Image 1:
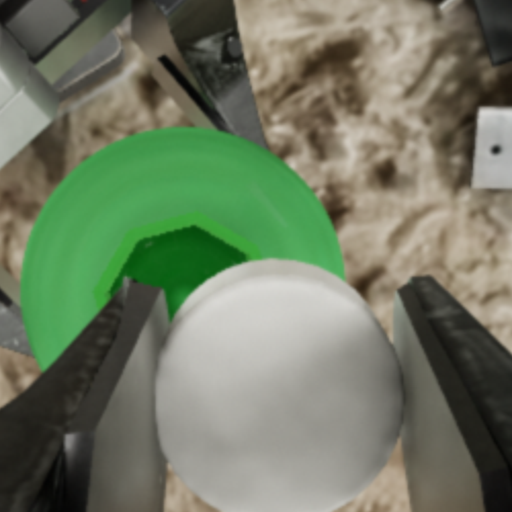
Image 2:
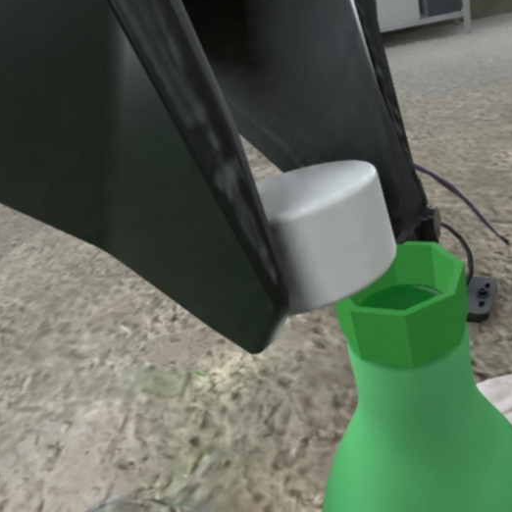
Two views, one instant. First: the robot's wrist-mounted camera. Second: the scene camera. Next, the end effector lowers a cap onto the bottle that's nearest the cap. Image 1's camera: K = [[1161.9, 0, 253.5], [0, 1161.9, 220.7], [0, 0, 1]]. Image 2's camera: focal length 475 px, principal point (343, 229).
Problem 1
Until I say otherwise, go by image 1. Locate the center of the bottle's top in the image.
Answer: (185, 302)
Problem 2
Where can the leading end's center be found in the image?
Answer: (274, 372)
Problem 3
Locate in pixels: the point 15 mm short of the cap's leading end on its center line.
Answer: (278, 402)
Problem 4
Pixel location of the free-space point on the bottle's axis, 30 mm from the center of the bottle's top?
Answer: (184, 310)
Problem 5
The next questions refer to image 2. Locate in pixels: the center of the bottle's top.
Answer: (396, 273)
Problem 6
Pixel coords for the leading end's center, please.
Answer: (312, 270)
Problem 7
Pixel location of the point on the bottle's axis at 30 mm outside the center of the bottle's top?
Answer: (369, 112)
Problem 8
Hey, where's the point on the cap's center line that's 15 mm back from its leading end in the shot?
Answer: (286, 189)
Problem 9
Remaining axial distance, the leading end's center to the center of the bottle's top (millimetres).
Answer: 6 mm
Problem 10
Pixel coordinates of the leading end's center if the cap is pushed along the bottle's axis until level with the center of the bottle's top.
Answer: (319, 297)
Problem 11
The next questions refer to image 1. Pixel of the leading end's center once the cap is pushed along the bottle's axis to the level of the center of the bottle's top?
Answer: (271, 368)
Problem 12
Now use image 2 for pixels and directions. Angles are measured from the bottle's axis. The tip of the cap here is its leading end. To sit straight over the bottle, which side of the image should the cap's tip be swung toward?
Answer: Left
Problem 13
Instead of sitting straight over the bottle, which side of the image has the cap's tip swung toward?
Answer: Right
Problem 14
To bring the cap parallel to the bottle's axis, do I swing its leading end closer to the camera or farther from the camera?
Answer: Farther
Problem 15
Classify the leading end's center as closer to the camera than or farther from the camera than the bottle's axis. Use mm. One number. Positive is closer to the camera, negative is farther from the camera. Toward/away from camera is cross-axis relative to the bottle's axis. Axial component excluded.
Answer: 2
